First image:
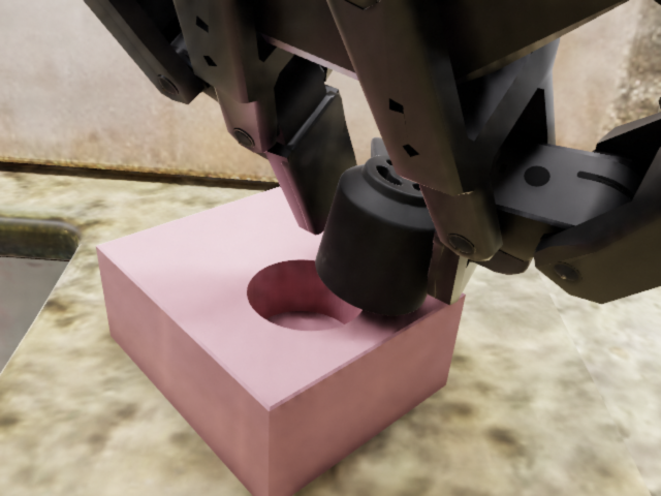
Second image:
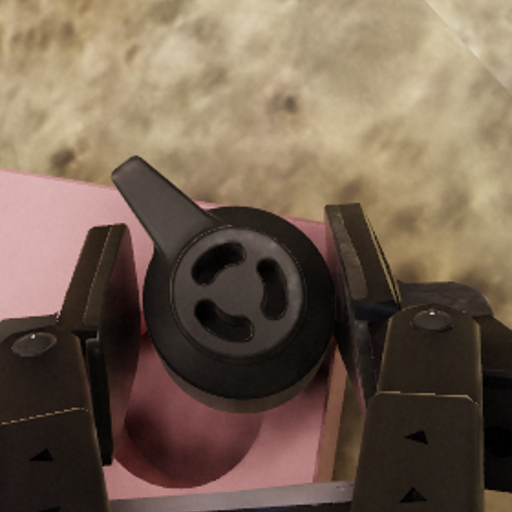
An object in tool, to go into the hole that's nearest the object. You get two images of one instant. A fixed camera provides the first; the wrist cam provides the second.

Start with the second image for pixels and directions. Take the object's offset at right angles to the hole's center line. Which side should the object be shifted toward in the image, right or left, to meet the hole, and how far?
Left, 12.4 mm
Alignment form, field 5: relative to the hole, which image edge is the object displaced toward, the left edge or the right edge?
Right edge
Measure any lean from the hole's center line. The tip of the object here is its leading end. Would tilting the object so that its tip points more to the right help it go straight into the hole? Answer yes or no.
yes
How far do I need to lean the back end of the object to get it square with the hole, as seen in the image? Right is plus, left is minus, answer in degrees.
-10.0°
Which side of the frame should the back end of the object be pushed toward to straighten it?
Left
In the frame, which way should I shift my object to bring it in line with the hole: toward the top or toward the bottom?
bottom
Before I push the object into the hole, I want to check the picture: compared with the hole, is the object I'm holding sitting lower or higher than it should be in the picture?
higher
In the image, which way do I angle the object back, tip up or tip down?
Tip up
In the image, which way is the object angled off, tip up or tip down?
Tip down
